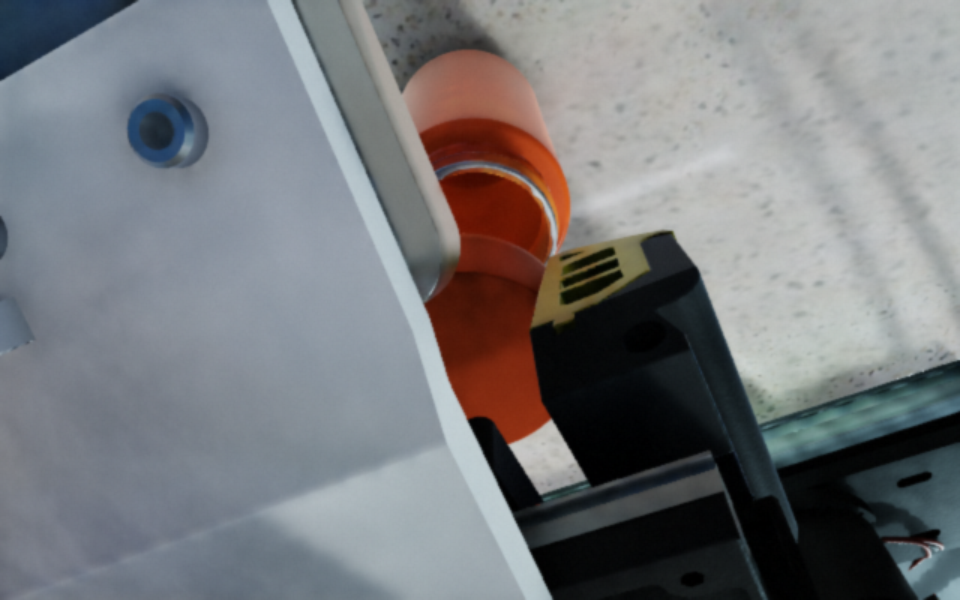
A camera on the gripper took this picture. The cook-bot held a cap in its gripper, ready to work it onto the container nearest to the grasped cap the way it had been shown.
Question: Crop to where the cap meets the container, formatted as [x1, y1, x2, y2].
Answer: [270, 110, 730, 570]
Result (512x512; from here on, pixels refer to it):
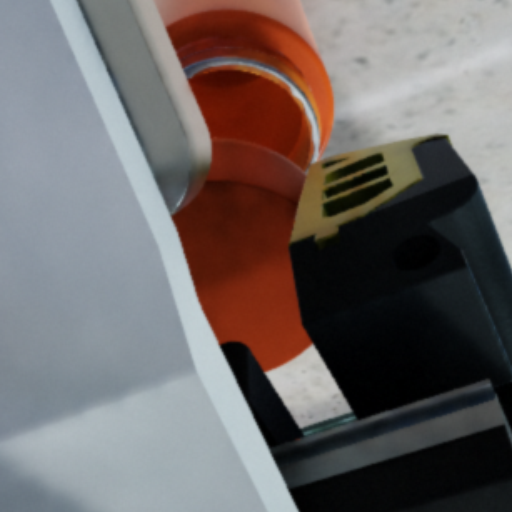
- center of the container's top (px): (228, 147)
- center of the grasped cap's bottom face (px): (217, 238)
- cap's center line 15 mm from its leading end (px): (216, 279)
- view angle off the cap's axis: 33°
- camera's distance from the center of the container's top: 18.7 cm
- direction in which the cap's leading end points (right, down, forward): [0.00, -0.52, 0.85]
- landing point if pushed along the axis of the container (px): (217, 210)
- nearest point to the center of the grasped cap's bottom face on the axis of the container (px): (230, 173)
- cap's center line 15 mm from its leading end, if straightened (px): (218, 277)
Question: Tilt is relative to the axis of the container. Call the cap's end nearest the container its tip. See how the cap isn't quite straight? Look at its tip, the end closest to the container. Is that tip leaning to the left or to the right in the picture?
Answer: Right
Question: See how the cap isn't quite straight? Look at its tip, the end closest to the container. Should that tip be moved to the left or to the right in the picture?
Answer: Left
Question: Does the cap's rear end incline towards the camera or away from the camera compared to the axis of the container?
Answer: away
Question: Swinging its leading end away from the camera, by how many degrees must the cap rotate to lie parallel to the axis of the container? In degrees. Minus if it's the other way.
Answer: 2
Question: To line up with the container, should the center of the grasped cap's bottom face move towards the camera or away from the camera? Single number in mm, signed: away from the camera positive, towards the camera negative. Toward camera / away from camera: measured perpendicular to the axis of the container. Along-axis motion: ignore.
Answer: -16.1
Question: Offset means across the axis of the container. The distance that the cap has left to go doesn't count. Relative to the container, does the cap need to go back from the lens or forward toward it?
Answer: Forward toward the lens, 16.1 mm.
